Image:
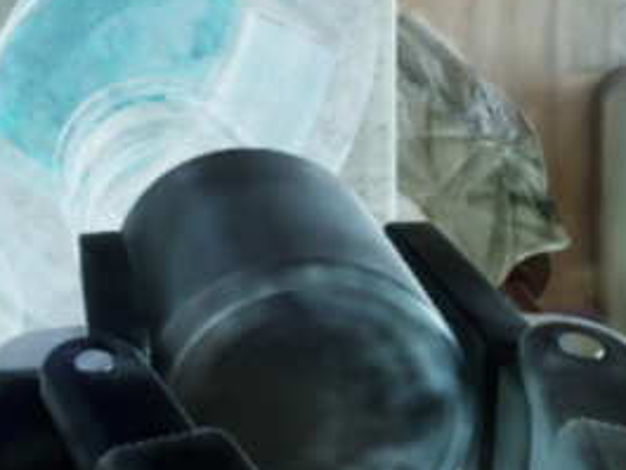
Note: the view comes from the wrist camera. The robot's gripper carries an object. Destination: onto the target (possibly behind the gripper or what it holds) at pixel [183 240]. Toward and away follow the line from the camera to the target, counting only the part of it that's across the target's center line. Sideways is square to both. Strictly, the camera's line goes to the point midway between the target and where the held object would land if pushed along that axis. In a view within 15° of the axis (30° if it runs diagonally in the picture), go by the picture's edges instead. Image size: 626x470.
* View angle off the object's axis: 27°
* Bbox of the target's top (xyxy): [80, 139, 287, 340]
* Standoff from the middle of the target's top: 6 mm
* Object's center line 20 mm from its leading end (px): (272, 330)
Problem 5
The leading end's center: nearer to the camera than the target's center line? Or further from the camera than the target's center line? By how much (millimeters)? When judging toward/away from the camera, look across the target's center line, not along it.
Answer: 6 mm further
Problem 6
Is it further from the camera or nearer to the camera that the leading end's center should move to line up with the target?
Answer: Nearer
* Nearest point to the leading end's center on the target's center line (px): (188, 252)
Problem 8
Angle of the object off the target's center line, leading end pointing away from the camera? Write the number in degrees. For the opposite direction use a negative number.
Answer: -5
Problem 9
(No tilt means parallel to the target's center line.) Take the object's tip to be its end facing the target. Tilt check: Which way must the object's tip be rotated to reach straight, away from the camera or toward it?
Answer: The tip must be rotated 5° away from the camera.
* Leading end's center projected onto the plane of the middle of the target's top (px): (238, 256)
